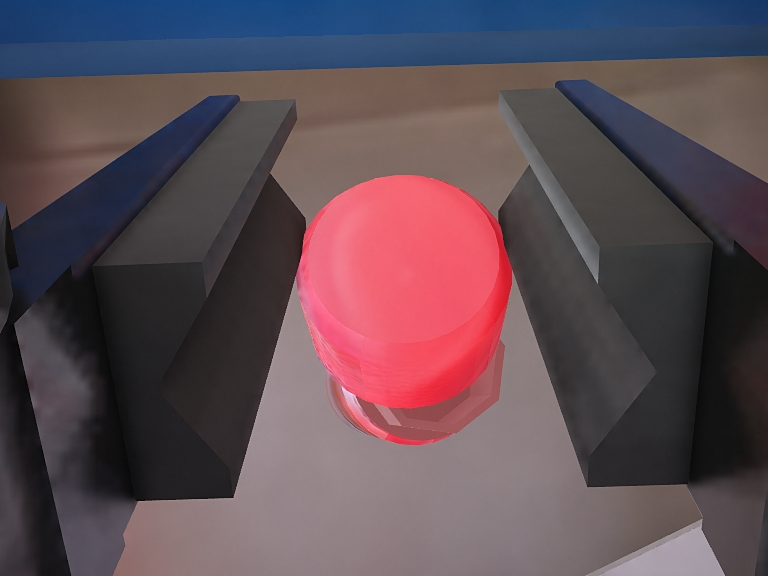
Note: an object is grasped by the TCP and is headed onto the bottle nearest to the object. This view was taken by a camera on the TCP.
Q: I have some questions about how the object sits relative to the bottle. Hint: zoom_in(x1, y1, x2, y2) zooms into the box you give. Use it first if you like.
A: zoom_in(100, 100, 540, 540)
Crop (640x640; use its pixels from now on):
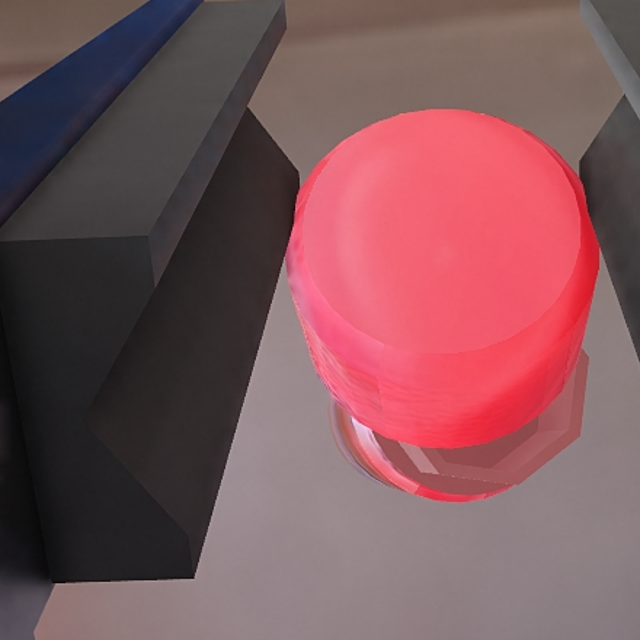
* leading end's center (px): (444, 315)
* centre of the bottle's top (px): (491, 383)
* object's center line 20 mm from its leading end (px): (441, 222)
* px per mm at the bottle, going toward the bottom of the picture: 8.8
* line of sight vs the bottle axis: 11°
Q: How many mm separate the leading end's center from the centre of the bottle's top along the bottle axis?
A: Hard to tell from nearly end-on: about 9 to 24 mm. A look from the side would settle it.
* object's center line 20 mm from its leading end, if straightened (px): (476, 291)
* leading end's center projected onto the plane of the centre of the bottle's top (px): (426, 329)
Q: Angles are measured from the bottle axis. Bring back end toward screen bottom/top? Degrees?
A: Toward screen bottom, 18°
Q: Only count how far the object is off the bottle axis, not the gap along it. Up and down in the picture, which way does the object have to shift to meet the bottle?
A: Down
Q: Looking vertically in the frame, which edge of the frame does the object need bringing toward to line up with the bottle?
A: The bottom edge
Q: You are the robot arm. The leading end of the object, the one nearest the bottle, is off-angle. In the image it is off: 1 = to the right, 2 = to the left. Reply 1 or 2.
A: 1
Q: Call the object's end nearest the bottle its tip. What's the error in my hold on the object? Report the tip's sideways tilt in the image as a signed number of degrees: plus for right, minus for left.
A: 8°
